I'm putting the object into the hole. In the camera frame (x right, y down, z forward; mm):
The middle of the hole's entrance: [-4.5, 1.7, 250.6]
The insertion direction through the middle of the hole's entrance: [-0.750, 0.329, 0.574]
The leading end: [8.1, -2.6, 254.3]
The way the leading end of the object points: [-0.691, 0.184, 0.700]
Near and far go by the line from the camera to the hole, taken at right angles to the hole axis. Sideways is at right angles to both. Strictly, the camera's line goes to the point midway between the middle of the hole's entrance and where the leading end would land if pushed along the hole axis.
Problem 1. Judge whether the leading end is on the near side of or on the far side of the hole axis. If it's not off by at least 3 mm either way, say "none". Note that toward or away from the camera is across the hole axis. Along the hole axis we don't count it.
Far side
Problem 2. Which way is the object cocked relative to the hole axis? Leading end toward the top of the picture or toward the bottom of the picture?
Up
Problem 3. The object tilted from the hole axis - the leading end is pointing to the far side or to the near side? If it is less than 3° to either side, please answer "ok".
Far side
